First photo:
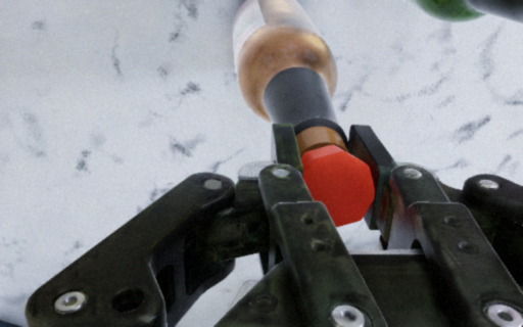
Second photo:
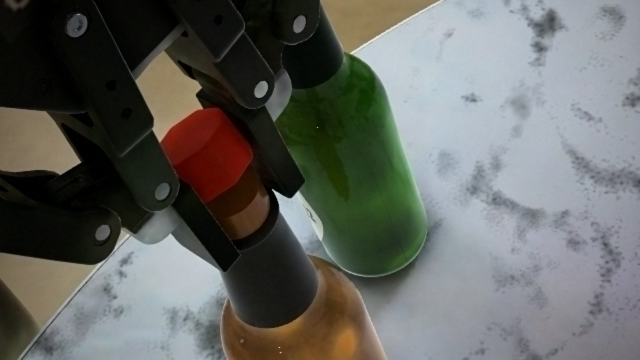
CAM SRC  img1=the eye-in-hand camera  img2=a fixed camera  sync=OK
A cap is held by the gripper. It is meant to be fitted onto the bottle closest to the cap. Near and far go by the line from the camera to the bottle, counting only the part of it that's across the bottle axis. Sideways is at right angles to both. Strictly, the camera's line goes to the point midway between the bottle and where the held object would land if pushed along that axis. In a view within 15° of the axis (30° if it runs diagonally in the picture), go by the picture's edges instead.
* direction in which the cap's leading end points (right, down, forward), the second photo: [0.53, 0.67, 0.52]
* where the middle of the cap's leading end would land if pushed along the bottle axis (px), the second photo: (225, 189)
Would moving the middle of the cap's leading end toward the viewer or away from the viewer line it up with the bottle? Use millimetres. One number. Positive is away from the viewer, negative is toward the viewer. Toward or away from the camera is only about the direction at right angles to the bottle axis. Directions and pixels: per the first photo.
-0.4
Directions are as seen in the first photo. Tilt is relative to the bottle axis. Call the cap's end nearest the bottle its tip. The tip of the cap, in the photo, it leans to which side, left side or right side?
left
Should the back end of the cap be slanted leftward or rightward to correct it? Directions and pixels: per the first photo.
It should be slanted leftward.
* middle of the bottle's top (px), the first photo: (323, 168)
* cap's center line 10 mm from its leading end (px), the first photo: (334, 187)
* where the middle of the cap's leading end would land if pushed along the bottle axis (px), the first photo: (323, 169)
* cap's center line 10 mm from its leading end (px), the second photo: (195, 147)
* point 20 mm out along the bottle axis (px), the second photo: (201, 146)
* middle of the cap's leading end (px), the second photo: (216, 172)
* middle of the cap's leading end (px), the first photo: (327, 182)
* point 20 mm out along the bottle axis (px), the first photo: (335, 201)
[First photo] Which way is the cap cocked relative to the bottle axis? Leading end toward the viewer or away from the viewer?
away
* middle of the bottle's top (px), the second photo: (224, 188)
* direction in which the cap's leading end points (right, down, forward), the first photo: [-0.06, -0.12, 0.99]
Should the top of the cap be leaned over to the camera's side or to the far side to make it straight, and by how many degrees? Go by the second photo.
To the camera's side, 22 degrees.
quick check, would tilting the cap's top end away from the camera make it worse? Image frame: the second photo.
yes
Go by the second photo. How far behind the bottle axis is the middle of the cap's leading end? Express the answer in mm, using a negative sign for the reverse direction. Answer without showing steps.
-0.4
